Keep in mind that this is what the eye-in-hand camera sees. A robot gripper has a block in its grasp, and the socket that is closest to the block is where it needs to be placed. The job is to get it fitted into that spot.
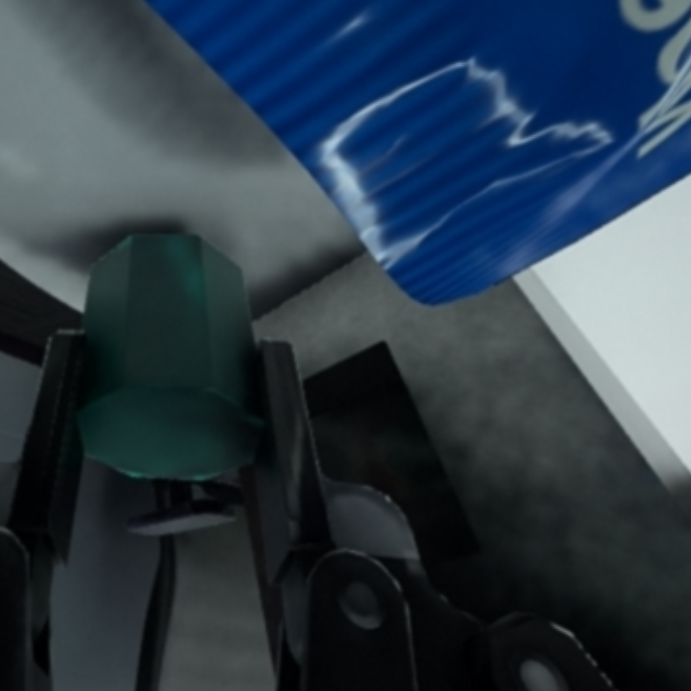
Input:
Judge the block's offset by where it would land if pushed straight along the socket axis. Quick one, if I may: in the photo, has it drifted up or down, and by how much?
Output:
Up, 6.2 mm
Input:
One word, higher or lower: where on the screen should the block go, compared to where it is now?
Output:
lower
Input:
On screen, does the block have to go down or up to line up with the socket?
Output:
Down
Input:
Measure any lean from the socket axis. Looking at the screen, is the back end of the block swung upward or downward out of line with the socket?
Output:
upward
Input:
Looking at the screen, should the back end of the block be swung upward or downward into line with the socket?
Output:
downward
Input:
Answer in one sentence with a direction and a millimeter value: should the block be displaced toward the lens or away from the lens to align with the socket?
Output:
It should be displaced 18.5 mm toward the lens.
